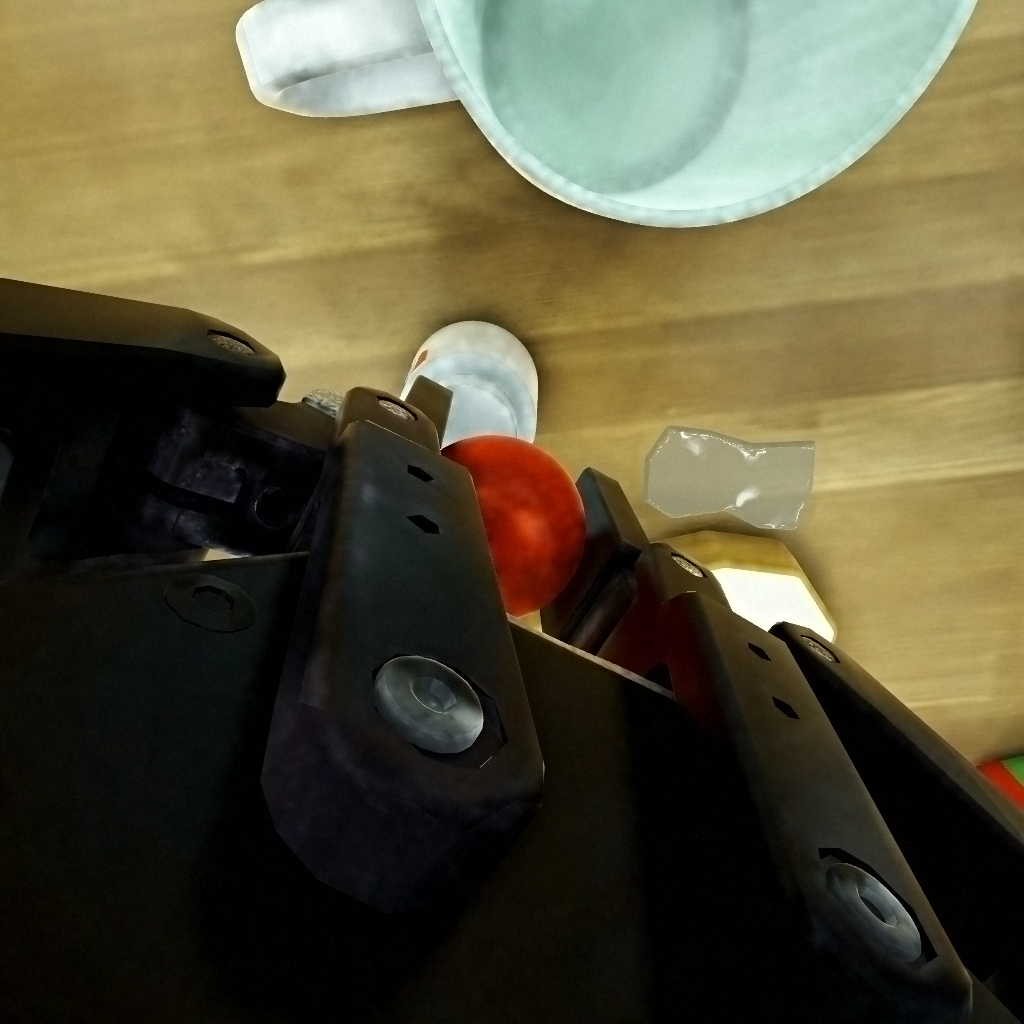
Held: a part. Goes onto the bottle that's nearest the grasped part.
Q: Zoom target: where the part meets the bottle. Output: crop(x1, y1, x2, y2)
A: crop(280, 270, 670, 660)
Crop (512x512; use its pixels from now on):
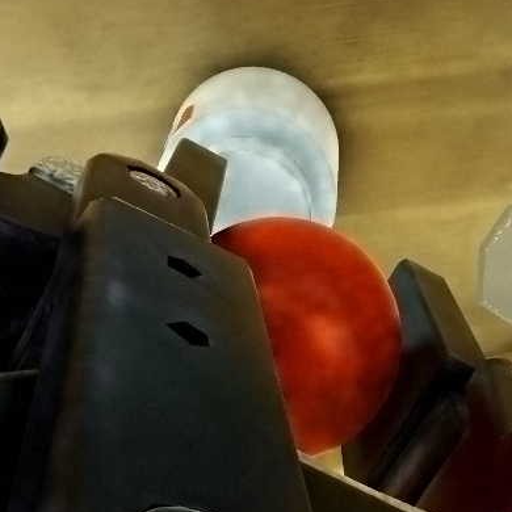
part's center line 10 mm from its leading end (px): (281, 361)
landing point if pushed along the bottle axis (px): (282, 250)
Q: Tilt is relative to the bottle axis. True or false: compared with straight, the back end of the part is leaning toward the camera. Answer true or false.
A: true
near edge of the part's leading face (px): (292, 215)
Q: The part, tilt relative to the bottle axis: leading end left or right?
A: left
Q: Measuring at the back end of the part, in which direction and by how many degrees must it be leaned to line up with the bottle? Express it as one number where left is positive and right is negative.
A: +2.7°
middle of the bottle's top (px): (240, 221)
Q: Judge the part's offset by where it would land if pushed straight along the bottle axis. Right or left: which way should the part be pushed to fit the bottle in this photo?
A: It should be pushed to the left.
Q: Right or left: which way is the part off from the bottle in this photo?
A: It's off to the right.
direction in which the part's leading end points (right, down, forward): [-0.07, -0.30, 0.95]
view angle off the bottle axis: 16.6°
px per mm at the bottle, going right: 6.5
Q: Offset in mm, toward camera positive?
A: -3.9 mm
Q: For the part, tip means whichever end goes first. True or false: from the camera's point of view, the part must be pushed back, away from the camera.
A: False
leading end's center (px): (277, 334)
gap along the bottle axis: 3.32 cm
